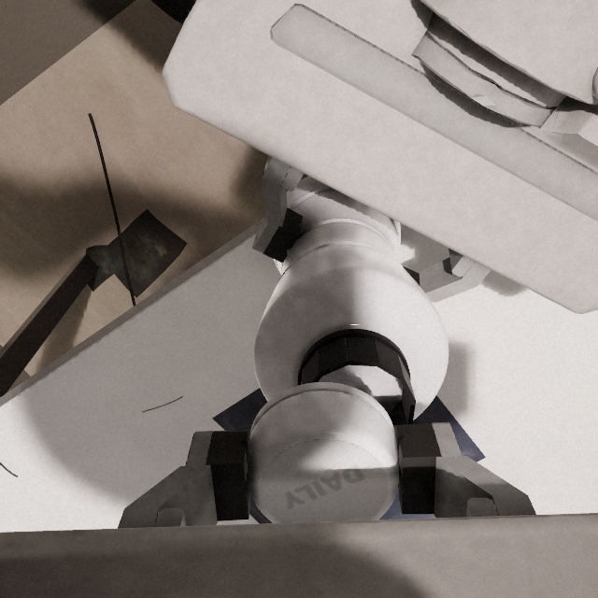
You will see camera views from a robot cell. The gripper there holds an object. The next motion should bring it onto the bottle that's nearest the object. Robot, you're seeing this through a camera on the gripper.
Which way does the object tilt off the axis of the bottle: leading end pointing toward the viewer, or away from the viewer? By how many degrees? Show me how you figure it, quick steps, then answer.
If it were straight, the object would be seen about 36° from end-on
It's seen about 40° from end-on
Its tail end leans 40 - 36 = 4° away from the viewer, so its leading end points toward the viewer
=> toward, 4°
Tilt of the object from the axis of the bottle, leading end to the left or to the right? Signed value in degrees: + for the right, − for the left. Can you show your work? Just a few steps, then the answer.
Leading end at [322, 440]
10 mm back along its center line: [323, 465]
If it were straight, that would be at [323, 463]
The difference has a component of 0.3 px to the left
At about 3.79 px/mm, that's 0.3 / 3.79 = 0.1 mm
Its tail end leans asin(0.1 / 10) = 1° that way, so its leading end points to the right
=> 1
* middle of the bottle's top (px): [357, 411]
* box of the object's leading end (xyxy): [249, 380, 394, 494]
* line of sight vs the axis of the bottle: 34°
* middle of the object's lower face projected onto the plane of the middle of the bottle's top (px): [321, 411]
